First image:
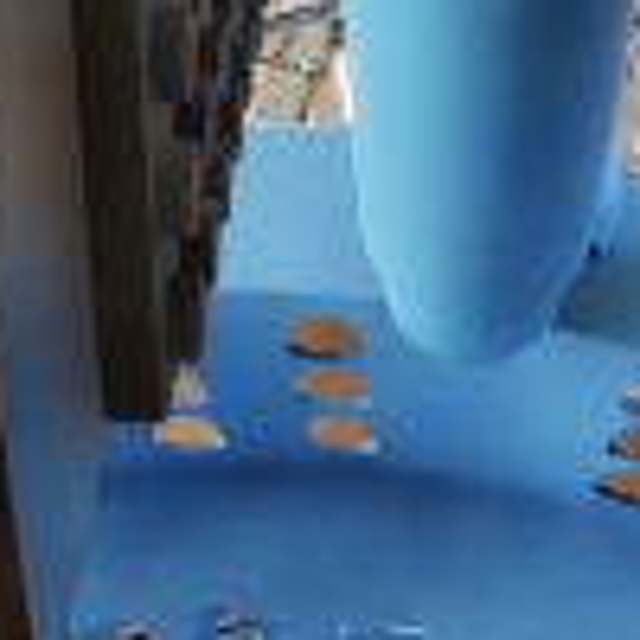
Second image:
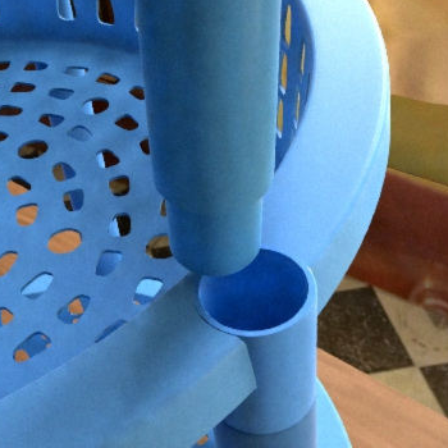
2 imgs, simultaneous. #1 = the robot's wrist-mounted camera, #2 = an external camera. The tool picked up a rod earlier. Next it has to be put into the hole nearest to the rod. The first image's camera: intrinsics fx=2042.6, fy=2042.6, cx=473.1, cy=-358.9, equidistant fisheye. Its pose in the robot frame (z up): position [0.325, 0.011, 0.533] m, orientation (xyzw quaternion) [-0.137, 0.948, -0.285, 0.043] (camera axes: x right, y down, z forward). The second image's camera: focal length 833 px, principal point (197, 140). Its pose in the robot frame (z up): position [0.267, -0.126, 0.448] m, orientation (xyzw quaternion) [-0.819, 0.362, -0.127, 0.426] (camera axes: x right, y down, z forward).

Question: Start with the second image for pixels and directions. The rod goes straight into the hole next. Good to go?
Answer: Not yet. Tilt the rod's tail end 3.6 degrees left and 3.7 degrees away from the camera, pivoting on its leading end. Move the rod 6 mm right and 9 mm towards the camera. Then slide it straight in.
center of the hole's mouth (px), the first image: (521, 198)
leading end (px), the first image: (473, 284)
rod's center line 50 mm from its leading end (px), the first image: (486, 56)
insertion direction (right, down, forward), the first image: [0.00, 0.55, 0.83]
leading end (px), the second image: (215, 242)
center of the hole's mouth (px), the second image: (253, 287)
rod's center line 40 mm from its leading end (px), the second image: (210, 70)
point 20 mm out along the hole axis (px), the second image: (246, 205)
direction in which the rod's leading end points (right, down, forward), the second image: [0.03, 0.75, 0.66]
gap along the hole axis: 3 mm
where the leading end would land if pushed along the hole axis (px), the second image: (216, 254)
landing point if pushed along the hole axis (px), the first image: (473, 293)
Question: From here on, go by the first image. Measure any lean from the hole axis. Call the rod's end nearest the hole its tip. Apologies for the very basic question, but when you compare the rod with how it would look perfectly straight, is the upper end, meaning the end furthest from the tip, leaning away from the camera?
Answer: Yes
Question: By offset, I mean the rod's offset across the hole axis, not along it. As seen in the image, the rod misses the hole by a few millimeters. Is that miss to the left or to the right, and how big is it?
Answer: To the left, 5 mm
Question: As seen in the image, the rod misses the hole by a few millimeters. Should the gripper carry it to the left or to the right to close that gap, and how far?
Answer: To the right, 5 mm
